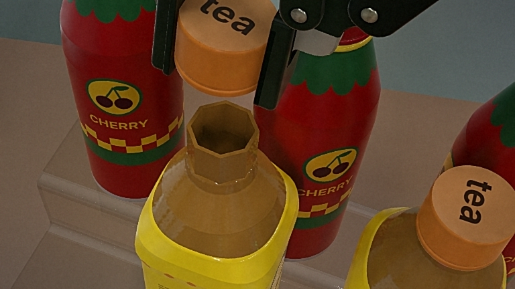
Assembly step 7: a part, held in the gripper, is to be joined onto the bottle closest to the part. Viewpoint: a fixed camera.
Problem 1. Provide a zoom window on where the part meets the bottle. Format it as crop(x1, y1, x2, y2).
crop(110, 0, 330, 220)
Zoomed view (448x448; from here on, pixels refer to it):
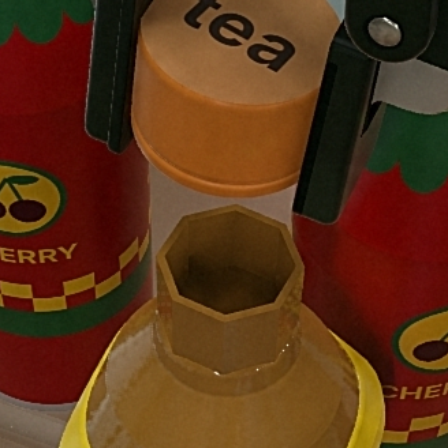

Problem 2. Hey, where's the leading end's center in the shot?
(229, 127)

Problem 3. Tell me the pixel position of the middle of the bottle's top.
(230, 261)

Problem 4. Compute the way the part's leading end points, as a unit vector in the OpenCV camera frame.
[-0.14, 0.59, 0.79]

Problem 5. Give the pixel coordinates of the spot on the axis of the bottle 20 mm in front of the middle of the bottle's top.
(233, 187)

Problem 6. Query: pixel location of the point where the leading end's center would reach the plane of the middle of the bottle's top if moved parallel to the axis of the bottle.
(225, 244)

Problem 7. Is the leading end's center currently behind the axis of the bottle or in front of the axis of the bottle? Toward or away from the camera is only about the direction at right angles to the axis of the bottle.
behind

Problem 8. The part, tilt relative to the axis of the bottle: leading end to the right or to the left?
left

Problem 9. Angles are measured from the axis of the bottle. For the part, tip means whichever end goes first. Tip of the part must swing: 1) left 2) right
2

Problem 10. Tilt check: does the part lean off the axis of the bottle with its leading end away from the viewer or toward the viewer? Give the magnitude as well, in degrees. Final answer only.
1.2° toward
